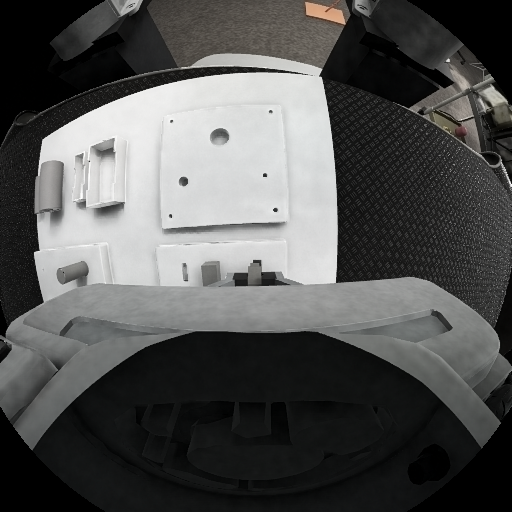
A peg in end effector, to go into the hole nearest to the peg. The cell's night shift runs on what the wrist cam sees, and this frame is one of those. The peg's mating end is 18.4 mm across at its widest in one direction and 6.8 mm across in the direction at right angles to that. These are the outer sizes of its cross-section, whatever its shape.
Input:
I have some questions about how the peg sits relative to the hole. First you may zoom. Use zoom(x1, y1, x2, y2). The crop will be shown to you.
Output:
zoom(190, 220, 290, 320)
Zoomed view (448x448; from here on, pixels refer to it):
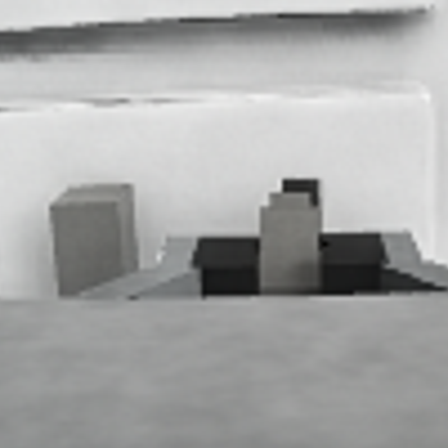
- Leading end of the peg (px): x=289, y=241
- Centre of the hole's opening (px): x=301, y=228
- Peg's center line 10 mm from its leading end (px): x=290, y=267
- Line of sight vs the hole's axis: 14°
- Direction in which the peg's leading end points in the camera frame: [-0.01, -0.35, 0.94]
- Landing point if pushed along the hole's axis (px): x=288, y=219
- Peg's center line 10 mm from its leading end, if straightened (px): x=290, y=257
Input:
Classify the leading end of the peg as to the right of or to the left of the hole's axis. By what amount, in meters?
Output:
0.0025 m left
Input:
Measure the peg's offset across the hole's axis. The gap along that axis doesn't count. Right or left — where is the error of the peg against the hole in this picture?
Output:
Left
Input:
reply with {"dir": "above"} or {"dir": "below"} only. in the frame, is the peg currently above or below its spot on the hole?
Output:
{"dir": "above"}
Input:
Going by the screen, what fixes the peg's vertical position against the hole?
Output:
Bring it lower
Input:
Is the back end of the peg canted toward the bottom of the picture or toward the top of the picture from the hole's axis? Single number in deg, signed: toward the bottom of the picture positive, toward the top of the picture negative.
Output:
10
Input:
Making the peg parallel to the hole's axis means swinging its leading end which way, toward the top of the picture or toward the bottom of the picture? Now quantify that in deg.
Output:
10° down
